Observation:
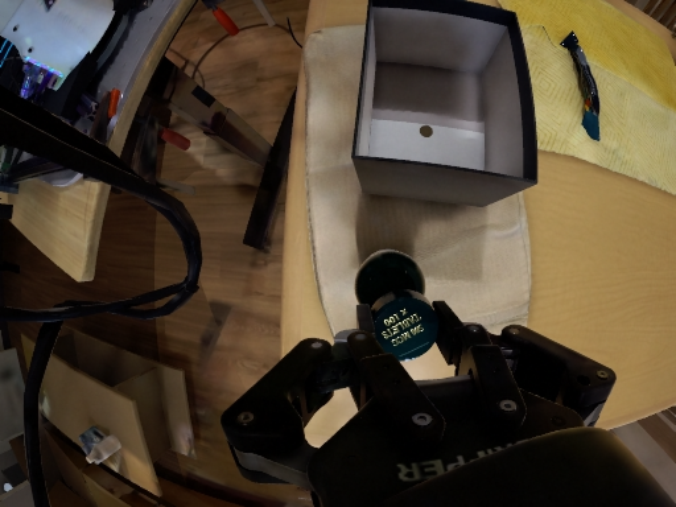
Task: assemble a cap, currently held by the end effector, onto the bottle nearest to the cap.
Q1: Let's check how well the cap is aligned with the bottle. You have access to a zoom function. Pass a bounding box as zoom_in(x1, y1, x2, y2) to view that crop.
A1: zoom_in(320, 220, 490, 390)
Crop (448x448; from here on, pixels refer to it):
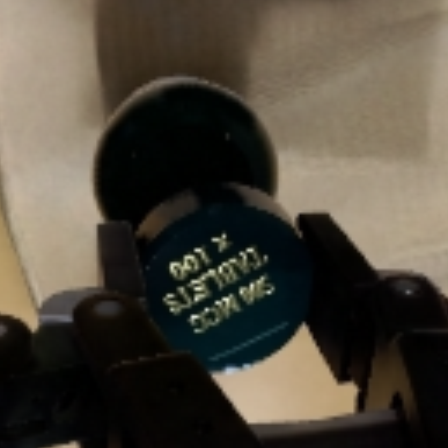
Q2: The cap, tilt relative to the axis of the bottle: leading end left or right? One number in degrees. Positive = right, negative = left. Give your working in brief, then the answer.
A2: Leading end at x=214, y=266
10 mm back along its center line: x=221, y=287
If it were straight, that would be at x=218, y=277
The difference has a component of 4.1 px right
At about 4.73 px/mm, that's 4.1 / 4.73 = 0.9 mm
Its back end leans asin(0.9 / 10) = 5° that way, so its leading end points left
Answer: -5
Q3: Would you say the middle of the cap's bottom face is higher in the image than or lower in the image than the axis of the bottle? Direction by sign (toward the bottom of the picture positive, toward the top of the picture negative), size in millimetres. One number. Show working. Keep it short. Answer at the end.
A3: Leading end at x=214, y=266, bottle at x=189, y=191
Gap along the axis ≈ 9.0 mm
Pushed straight on, it lands at x=212, y=256
Its miss has a component of 65.7 px toward the bottom of the picture
Scale that way ≈ 4.26 px/mm
Offset = 65.7 / 4.26 = 15.4 mm
Answer: +15.4
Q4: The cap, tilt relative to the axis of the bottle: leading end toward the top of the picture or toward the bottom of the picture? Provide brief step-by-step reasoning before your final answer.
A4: Leading end at x=214, y=266
10 mm back along its center line: x=221, y=287
If it were straight, that would be at x=218, y=277
The difference has a component of 9.5 px toward the bottom of the picture
At about 4.61 px/mm, that's 9.5 / 4.61 = 2.1 mm
Its back end leans asin(2.1 / 10) = 12° that way, so its leading end points toward the top of the picture
Answer: up
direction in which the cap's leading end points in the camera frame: [0.05, -0.22, 0.97]
